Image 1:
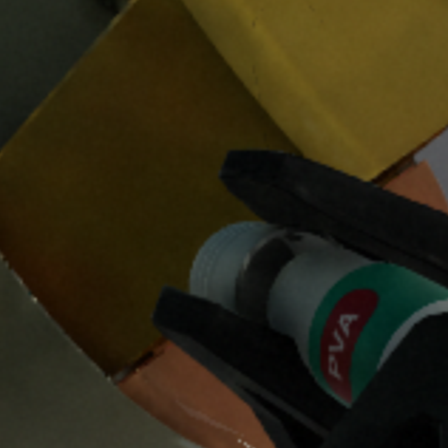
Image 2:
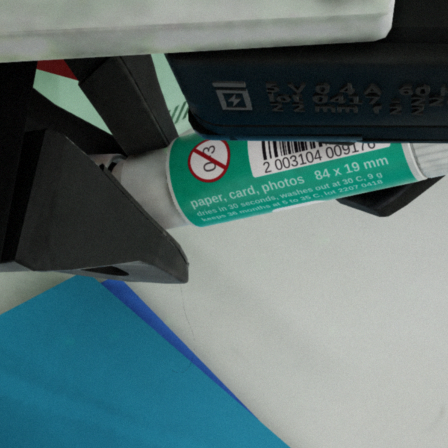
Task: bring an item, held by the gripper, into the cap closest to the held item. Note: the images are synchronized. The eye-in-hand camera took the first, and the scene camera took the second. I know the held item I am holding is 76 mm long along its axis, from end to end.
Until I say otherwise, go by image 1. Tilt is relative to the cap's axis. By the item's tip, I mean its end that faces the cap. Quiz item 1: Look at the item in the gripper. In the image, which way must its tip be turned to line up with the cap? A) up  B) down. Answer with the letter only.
B
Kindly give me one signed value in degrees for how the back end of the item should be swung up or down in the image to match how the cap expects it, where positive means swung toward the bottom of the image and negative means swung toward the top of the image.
-11°
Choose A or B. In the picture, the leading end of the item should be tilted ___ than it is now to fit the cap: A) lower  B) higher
A
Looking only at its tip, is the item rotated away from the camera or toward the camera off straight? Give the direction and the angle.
Toward the camera, 7°
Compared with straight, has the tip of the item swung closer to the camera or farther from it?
closer
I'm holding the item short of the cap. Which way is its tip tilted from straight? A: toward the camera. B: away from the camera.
A
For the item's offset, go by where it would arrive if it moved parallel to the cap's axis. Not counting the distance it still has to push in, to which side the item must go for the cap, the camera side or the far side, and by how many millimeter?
To the camera side, 2 mm.
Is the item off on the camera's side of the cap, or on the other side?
the other side
